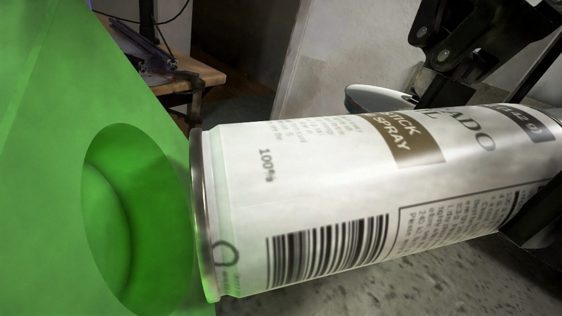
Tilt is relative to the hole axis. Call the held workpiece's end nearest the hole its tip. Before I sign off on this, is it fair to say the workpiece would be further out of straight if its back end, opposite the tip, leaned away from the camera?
Yes

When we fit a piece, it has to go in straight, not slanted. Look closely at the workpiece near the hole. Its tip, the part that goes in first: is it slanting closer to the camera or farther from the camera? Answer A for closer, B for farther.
A

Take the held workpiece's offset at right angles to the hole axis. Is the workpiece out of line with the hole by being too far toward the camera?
No

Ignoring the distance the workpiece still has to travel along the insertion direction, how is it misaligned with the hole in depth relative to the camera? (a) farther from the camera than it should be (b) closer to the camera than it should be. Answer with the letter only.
a

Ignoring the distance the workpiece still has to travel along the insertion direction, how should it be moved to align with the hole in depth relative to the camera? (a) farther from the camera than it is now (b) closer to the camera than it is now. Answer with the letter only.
b

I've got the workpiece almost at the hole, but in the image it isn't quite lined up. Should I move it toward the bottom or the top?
top

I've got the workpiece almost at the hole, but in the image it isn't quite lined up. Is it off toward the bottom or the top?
bottom

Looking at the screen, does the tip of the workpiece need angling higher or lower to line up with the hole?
Lower
